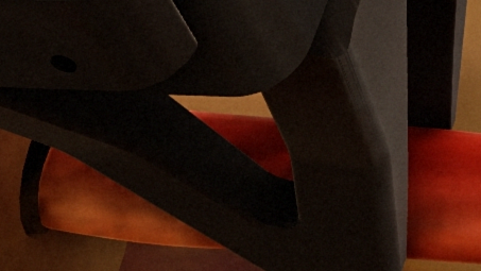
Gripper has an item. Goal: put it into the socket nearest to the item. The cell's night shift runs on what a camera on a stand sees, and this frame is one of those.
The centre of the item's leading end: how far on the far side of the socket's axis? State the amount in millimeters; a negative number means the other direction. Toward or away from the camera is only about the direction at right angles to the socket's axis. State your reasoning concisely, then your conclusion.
Leading end at [55, 167], socket at [49, 168]
Gap along the axis ≈ 0.6 mm
Pushed straight in, it lands at [50, 167]
Its miss has a component of 0.9 px farther from the camera
Scale that way ≈ 4.57 px/mm
Offset = 0.9 / 4.57 = 0.2 mm
=> 0.2
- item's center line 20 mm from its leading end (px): [218, 179]
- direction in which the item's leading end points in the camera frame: [-0.85, -0.07, 0.52]
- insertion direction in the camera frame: [-0.85, -0.02, 0.53]
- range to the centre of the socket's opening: 58.6 cm
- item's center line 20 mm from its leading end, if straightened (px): [217, 169]
